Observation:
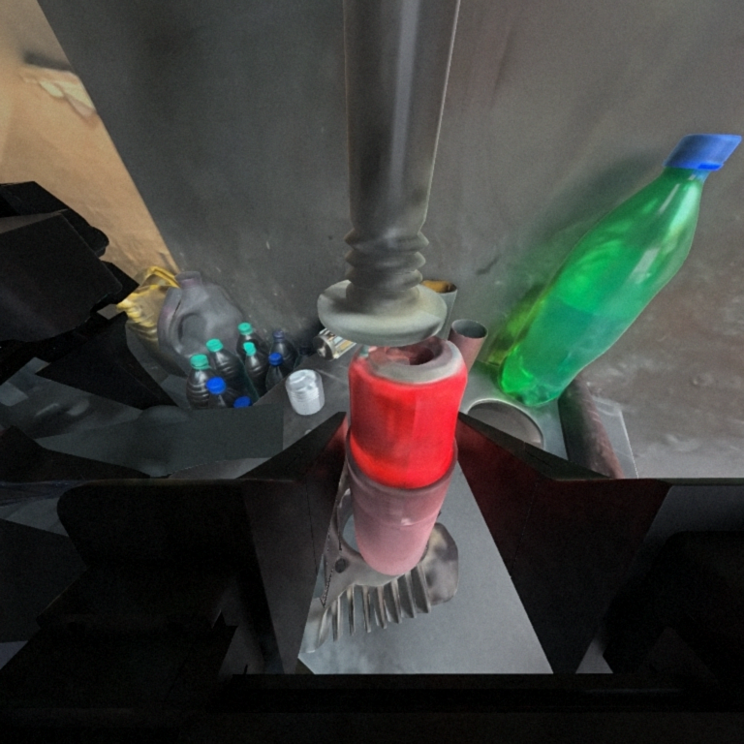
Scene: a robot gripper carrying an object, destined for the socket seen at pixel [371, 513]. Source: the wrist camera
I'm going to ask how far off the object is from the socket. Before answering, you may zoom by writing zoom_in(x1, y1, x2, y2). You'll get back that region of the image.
zoom_in(120, 290, 540, 710)
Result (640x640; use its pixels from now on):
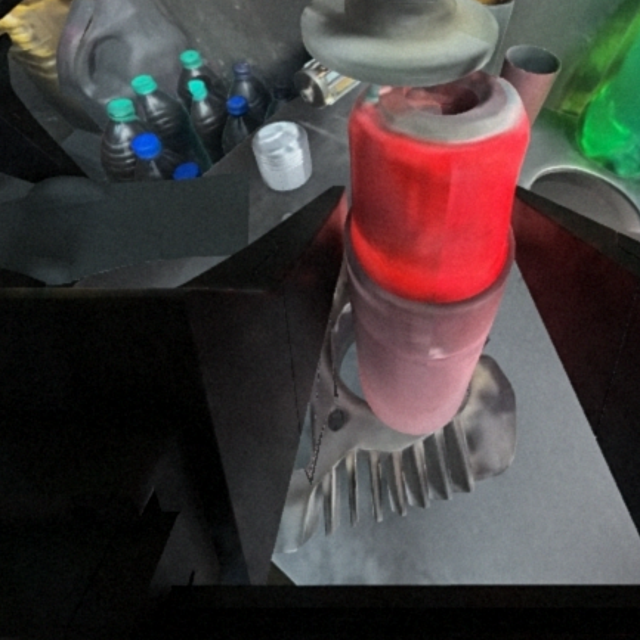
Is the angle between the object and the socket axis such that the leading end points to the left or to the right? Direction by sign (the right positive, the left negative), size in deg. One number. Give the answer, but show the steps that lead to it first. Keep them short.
Leading end at (412, 366)
50 mm back along its center line: (418, 309)
If it were straight, that would be at (426, 330)
The difference has a component of 6.1 px to the left
At about 2.87 px/mm, that's 6.1 / 2.87 = 2.1 mm
Its tail end leans asin(2.1 / 50) = 2° that way, so its leading end points to the right
Final answer: 2
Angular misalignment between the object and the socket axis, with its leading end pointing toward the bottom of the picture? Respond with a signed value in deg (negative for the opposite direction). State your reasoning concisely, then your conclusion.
Leading end at (412, 366)
50 mm back along its center line: (418, 309)
If it were straight, that would be at (426, 330)
The difference has a component of 21.6 px toward the top of the picture
At about 3.13 px/mm, that's 21.6 / 3.13 = 6.9 mm
Its tail end leans asin(6.9 / 50) = 8° that way, so its leading end points toward the bottom of the picture
Final answer: 8
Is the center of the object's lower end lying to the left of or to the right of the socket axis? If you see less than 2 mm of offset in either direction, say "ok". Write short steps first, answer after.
Leading end at (412, 366), socket at (383, 340)
Gap along the axis ≈ 4.5 mm
Pushed straight in, it lands at (411, 369)
Its miss has a component of 26.9 px to the right
Scale that way ≈ 2.18 px/mm
Offset = 26.9 / 2.18 = 12.3 mm
Final answer: right
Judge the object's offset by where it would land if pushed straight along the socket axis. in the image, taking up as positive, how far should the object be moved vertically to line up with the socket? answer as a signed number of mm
+11.3 mm
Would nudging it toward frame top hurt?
No
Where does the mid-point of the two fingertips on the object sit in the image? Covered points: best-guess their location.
(416, 201)
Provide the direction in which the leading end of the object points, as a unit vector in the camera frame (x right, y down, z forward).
[0.00, 0.81, 0.59]
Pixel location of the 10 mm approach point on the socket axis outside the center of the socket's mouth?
(384, 333)
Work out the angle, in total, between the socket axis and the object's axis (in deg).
8°
